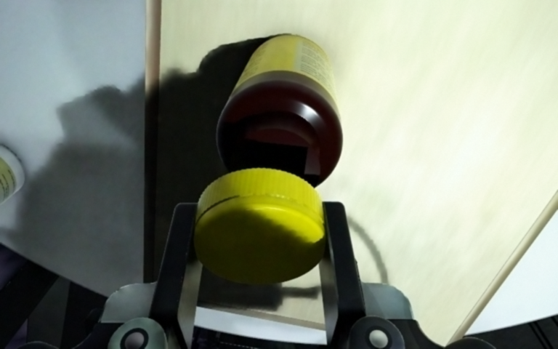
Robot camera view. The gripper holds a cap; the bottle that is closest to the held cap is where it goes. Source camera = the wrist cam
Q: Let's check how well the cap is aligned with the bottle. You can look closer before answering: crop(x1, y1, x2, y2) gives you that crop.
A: crop(120, 80, 380, 340)
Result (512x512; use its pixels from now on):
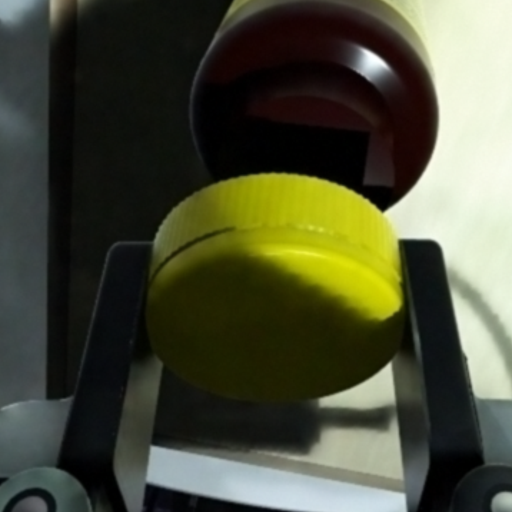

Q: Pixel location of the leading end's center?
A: (277, 262)

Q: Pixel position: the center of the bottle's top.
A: (304, 177)

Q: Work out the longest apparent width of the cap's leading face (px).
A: 248

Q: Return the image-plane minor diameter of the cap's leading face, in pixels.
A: 163

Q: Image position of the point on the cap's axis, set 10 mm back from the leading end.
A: (276, 312)

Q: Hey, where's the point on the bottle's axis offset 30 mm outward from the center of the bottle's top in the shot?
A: (287, 283)

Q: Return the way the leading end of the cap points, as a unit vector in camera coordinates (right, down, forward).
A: [-0.02, -0.69, 0.73]

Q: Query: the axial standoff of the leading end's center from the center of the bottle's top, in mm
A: 17.7

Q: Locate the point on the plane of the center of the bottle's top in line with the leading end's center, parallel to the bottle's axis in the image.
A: (288, 203)

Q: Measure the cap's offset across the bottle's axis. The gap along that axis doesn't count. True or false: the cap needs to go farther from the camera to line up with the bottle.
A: False

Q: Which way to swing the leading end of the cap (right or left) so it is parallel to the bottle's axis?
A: Right

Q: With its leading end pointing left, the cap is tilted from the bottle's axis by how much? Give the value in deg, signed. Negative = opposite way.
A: 7

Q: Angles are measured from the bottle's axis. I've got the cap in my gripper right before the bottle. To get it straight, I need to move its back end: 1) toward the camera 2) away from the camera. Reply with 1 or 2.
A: 1

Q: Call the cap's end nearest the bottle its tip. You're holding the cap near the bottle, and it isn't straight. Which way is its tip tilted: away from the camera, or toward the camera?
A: toward
